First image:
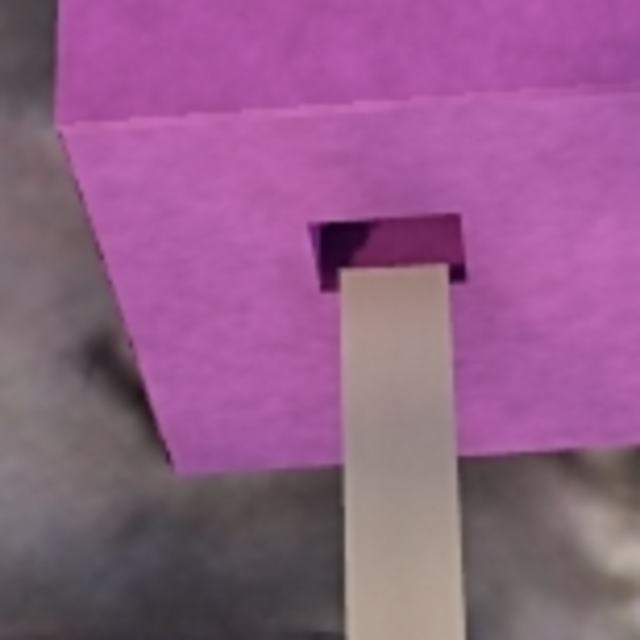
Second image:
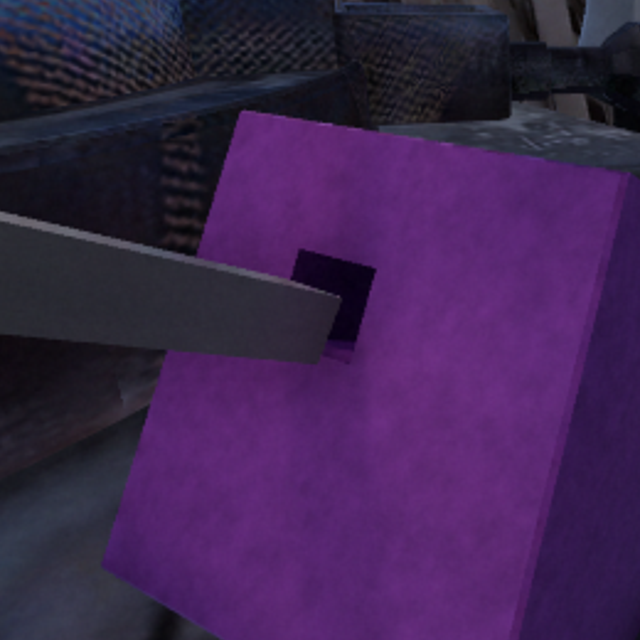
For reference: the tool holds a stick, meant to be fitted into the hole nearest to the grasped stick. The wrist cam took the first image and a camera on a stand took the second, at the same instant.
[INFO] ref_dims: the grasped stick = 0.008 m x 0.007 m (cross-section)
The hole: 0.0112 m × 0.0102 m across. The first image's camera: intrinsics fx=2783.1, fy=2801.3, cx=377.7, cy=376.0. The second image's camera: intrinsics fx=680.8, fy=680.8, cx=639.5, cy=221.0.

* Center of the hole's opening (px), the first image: (389, 253)
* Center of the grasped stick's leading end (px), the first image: (395, 293)
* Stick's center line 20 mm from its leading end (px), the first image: (403, 528)
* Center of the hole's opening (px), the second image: (323, 304)
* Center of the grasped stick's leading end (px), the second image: (302, 320)
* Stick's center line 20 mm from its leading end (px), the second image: (100, 286)
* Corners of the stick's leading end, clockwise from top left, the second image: (288, 279), (342, 297), (317, 364), (262, 343)
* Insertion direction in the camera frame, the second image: [0.35, 0.18, 0.92]
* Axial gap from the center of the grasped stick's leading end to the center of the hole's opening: 2 mm
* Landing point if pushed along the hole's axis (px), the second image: (320, 321)
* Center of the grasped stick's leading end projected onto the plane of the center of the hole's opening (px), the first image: (394, 265)

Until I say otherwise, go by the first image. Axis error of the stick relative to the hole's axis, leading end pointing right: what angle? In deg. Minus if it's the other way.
0

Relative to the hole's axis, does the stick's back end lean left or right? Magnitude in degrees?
0°

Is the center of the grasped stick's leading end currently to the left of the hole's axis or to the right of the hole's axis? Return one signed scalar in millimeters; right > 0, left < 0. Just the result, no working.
0

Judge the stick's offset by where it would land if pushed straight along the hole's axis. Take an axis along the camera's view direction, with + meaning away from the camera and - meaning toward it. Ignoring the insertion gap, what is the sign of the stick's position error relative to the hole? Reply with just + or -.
+

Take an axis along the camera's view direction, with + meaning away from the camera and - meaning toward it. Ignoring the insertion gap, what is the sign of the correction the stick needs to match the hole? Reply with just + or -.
-

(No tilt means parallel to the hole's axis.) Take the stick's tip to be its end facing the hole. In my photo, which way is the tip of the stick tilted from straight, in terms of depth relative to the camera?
Away from the camera

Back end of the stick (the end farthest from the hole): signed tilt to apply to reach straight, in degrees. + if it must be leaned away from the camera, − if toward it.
5°

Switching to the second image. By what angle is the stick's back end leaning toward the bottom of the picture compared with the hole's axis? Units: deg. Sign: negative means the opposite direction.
-5
